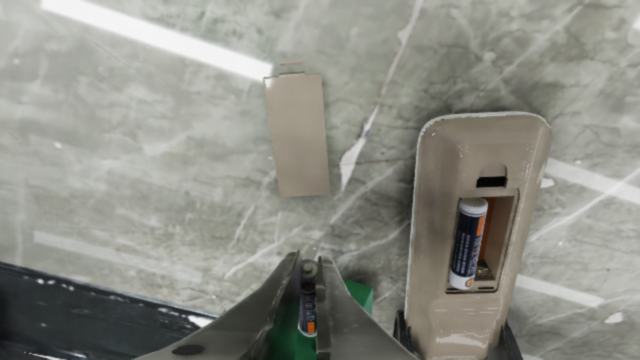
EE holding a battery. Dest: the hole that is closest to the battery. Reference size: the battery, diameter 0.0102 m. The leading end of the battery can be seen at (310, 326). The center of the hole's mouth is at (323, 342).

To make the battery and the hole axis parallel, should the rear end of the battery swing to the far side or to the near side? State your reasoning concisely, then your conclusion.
If it were straight, the battery would be seen about 40° from end-on
It's seen about 27° from end-on
Its rear end leans 40 - 27 = 13° to the near side, so its leading end points to the far side
Answer: Far side

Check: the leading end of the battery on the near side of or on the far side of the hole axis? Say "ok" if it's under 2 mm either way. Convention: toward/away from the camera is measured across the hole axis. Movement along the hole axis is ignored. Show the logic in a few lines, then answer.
Leading end at (310, 326), hole at (323, 342)
Gap along the axis ≈ 2.0 mm
Pushed straight in, it lands at (310, 329)
Its miss has a component of 14.3 px to the far side
Scale that way ≈ 1.94 px/mm
Offset = 14.3 / 1.94 = 7.4 mm
Answer: Far side

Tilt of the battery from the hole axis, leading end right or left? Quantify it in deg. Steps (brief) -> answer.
Leading end at (310, 326)
30 mm back along its center line: (308, 288)
If it were straight, that would be at (306, 275)
The difference has a component of 1.5 px right
At about 2.52 px/mm, that's 1.5 / 2.52 = 0.6 mm
Its rear end leans asin(0.6 / 30) = 1° that way, so its leading end points left
Answer: Left, 1°

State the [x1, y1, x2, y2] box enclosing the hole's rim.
[310, 332, 335, 354]

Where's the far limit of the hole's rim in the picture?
(322, 332)

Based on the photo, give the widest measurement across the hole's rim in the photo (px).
25 px

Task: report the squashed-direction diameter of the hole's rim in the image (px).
22 px

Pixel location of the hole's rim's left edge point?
(310, 343)

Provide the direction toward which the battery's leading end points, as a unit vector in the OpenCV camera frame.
[0.01, 0.75, 0.66]
